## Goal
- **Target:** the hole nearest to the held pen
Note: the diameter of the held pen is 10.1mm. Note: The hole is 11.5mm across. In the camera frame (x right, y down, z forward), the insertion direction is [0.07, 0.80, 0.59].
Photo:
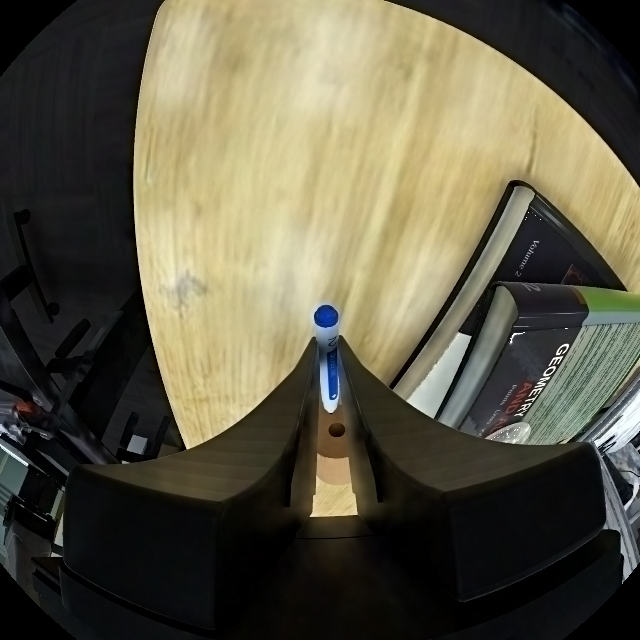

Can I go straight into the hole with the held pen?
No. Swing the held pen's rear end 10° away from the camera, pivoting on its leading end. Move the held pen 3.3 mm right and 9.5 mm toward the camera. Then push it straight in.
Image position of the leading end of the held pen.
(330, 413)
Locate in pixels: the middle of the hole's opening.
(336, 429)
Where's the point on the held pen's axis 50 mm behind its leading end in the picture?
(329, 374)
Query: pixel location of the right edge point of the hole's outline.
(345, 429)
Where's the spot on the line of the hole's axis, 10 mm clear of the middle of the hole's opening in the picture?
(336, 422)
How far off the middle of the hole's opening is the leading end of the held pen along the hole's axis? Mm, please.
6.8 mm
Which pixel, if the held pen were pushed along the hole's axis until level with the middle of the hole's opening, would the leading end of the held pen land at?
(331, 418)
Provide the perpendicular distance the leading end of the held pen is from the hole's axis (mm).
10.1 mm
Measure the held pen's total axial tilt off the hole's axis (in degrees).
10°
